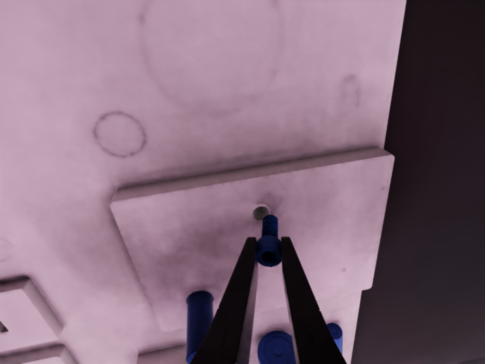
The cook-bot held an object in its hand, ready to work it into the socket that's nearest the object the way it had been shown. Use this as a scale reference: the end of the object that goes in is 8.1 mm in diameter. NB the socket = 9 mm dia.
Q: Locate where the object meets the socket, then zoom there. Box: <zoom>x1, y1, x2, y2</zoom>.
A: <zoom>230, 180, 330, 280</zoom>
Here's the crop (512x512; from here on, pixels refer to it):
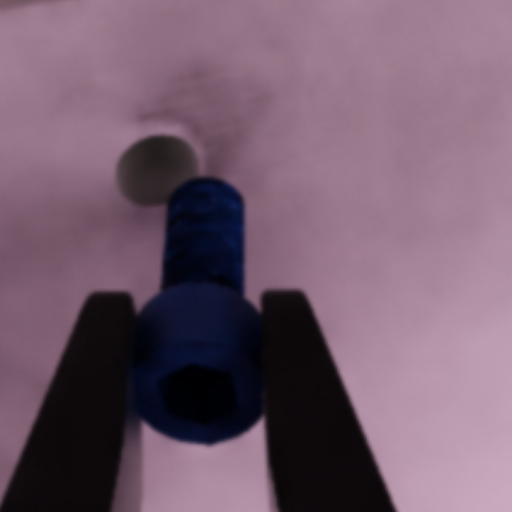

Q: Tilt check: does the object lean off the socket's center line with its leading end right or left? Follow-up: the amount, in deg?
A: right, 15 degrees

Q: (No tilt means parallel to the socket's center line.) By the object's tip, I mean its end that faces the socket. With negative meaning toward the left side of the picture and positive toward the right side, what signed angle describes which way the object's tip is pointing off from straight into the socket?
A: +15°

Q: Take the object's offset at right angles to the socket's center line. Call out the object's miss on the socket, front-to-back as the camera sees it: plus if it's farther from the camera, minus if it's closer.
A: +3.8 mm

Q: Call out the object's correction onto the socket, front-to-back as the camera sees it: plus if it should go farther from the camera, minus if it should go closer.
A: -3.8 mm
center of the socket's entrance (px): (157, 171)
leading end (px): (205, 205)
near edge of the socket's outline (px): (144, 139)
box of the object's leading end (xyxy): [167, 173, 244, 236]
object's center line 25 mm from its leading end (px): (199, 370)
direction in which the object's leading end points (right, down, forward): [0.11, -0.48, 0.87]
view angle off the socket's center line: 37 degrees
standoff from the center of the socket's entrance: 3.6 mm
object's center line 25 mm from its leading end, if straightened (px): (271, 366)
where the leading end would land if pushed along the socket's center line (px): (197, 185)
